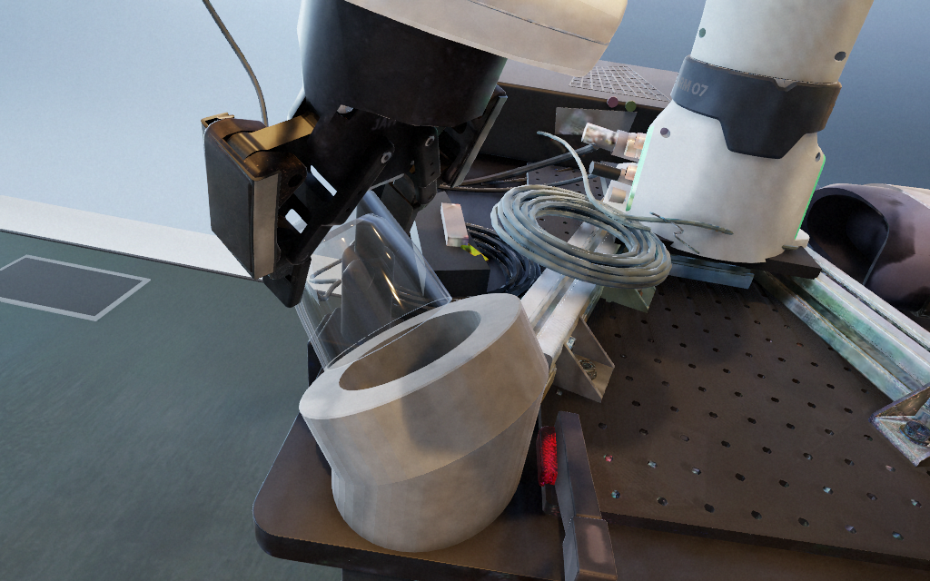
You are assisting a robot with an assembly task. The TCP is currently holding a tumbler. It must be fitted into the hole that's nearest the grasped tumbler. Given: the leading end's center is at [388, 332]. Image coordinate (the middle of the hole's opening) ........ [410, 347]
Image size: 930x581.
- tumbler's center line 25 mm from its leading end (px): [365, 291]
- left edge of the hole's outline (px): [338, 383]
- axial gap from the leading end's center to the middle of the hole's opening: 9.5 mm
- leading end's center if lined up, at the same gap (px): [402, 331]
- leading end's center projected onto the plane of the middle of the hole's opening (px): [396, 347]
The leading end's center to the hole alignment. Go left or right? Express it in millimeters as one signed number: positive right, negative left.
6.5
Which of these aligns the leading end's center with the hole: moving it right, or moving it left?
right
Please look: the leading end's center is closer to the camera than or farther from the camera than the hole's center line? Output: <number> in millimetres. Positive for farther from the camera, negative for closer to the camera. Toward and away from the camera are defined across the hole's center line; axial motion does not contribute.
11.8
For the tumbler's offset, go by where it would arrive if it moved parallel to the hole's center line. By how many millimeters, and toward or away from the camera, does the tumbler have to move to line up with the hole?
11.8 mm toward the camera.
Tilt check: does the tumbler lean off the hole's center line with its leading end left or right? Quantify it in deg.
3.3° right
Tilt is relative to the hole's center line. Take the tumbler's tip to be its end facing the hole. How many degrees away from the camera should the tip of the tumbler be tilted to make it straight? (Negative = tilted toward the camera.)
5.9°
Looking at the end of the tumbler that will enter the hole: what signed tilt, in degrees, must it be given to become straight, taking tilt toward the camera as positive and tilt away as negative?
-5.9°
